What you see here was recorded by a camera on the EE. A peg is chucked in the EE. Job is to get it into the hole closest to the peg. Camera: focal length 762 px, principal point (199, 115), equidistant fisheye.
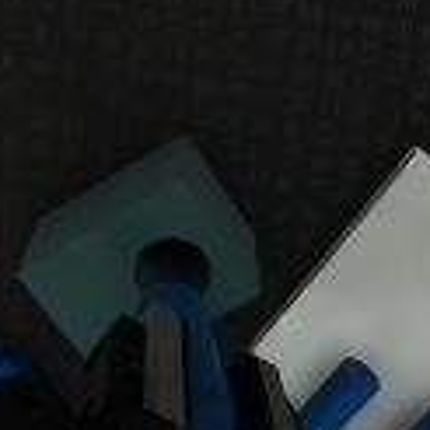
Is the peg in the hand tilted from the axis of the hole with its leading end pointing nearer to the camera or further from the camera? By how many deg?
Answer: Further, 7 degrees

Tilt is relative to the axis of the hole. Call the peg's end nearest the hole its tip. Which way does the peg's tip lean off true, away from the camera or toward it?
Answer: Away

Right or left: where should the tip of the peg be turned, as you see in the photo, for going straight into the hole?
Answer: right

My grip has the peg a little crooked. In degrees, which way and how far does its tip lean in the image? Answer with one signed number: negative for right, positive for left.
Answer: 7°

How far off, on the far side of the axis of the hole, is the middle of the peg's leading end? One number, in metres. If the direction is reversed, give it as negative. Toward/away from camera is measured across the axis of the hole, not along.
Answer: 0.004

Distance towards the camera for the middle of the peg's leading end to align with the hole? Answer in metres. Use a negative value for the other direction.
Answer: 0.004

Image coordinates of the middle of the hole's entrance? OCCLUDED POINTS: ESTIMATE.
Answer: (172, 273)

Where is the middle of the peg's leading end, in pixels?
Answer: (170, 311)

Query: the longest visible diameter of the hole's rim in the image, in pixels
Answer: 79 px

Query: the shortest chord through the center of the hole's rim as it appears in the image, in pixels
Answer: 67 px

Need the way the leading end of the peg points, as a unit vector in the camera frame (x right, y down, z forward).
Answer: [-0.12, -0.19, 0.97]

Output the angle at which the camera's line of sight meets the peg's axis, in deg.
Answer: 26 degrees

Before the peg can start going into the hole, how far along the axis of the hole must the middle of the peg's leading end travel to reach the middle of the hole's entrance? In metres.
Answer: 0.012 m

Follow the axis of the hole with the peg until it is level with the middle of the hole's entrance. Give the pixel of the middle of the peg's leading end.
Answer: (172, 286)

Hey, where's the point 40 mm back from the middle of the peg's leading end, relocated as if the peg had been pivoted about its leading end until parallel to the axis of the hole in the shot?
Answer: (161, 417)

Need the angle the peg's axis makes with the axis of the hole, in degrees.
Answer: 10 degrees
